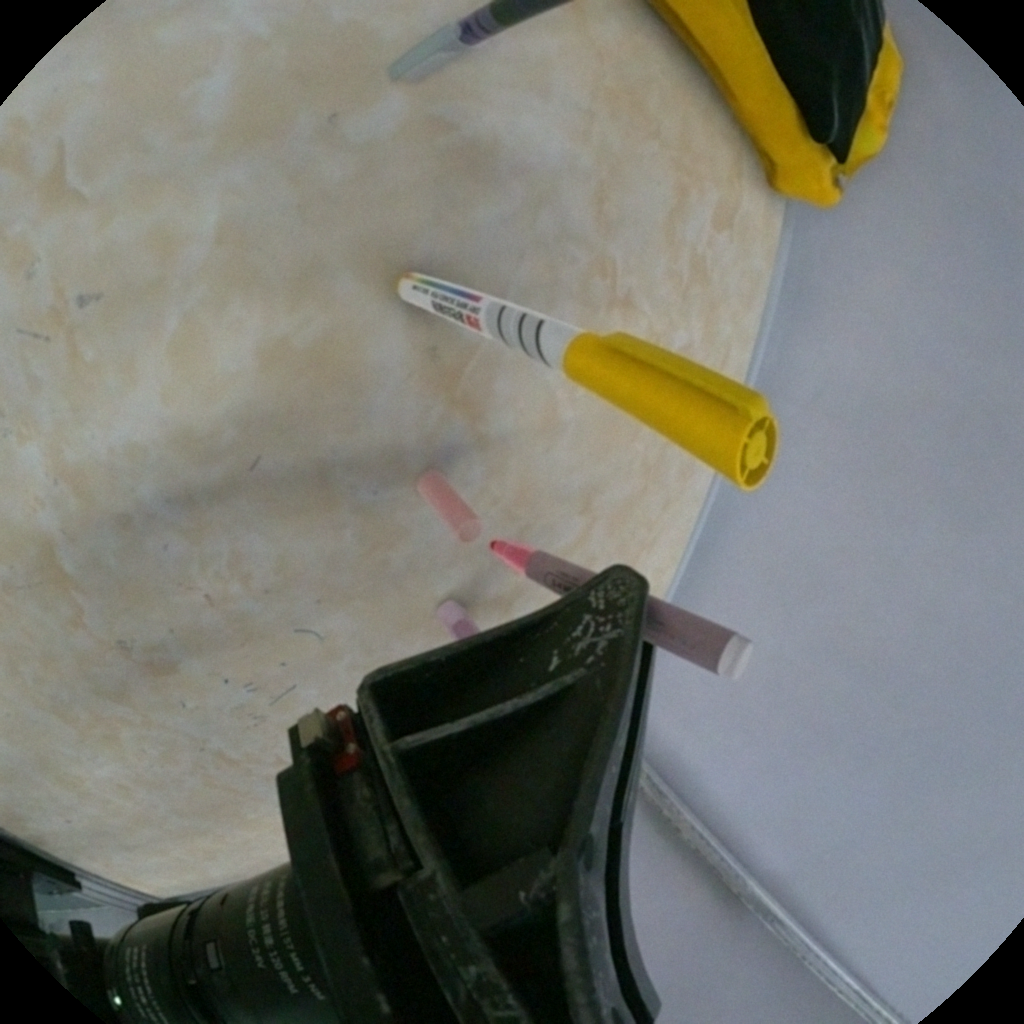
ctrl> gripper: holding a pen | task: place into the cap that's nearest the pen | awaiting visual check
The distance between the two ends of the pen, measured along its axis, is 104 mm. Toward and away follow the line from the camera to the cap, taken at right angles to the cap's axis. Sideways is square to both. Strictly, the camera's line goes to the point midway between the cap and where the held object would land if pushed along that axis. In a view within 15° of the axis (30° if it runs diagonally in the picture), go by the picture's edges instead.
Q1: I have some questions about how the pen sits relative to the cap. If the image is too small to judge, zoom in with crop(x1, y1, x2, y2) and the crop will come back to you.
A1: crop(420, 490, 540, 610)
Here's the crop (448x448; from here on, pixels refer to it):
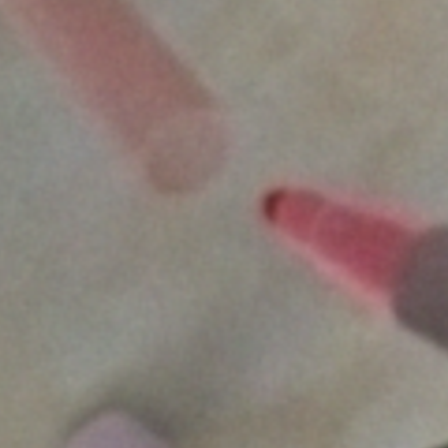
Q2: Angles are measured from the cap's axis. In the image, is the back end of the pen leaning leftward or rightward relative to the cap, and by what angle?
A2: Rightward, 15°
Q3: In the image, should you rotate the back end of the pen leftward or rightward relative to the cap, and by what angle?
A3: Leftward, 15°
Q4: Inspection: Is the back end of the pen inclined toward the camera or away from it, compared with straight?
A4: The back end is inclined 11° toward the camera.
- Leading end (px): x=263, y=197
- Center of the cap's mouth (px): x=189, y=154
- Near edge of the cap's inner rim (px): x=166, y=128
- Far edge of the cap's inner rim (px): x=211, y=179
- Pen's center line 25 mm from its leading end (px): x=424, y=275
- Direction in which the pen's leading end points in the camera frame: [-0.63, -0.24, 0.74]
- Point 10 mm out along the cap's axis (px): x=235, y=208
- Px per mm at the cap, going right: 9.2
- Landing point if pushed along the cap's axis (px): x=211, y=136
